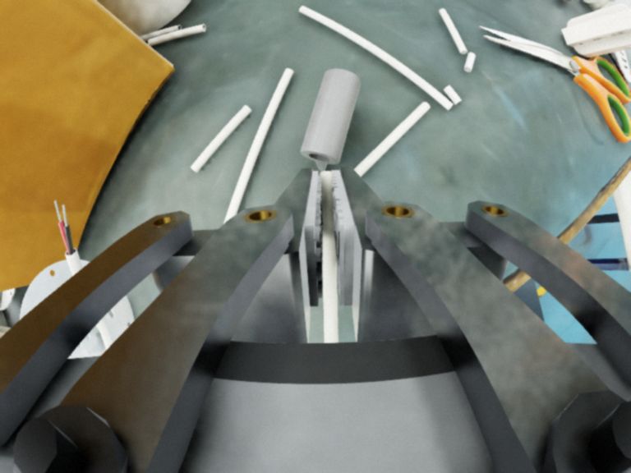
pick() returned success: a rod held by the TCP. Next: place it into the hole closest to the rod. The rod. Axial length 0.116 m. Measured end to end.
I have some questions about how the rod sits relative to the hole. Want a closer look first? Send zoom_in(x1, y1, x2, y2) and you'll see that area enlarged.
zoom_in(280, 150, 390, 260)
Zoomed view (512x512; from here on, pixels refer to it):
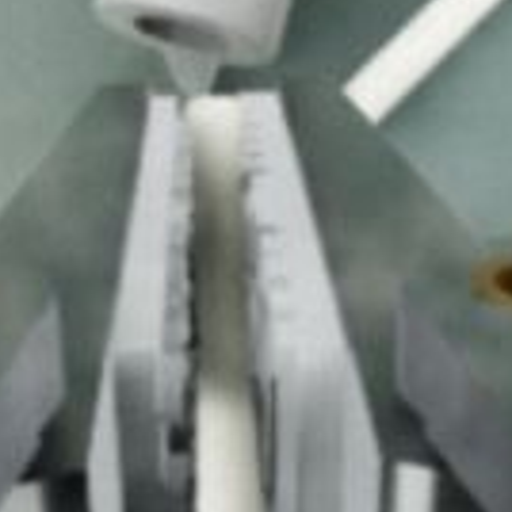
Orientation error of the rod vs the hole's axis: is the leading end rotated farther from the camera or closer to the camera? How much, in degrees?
10° farther
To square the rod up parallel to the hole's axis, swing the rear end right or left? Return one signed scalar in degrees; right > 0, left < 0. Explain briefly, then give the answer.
Leading end at (214, 106)
30 mm back along its center line: (226, 453)
If it were straight, that would be at (122, 440)
The difference has a component of 100.6 px right
At about 11.87 px/mm, that's 100.6 / 11.87 = 8.5 mm
Its rear end leans asin(8.5 / 30) = 16° that way, so its leading end points left
Final answer: -16
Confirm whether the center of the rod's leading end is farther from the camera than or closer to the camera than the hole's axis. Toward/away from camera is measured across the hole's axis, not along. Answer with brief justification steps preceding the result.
Leading end at (214, 106), hole at (183, 35)
Gap along the axis ≈ 6.9 mm
Pushed straight in, it lands at (235, 32)
Its miss has a component of 17.1 px closer to the camera
Scale that way ≈ 2.6 px/mm
Offset = 17.1 / 2.6 = 6.6 mm
Final answer: Closer
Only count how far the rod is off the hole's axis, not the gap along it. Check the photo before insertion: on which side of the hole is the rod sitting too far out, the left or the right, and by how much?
The right, 4.4 mm
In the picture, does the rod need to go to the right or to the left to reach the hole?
It needs to go to the left.
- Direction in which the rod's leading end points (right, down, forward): [-0.03, -0.99, 0.11]
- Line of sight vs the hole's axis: 77°
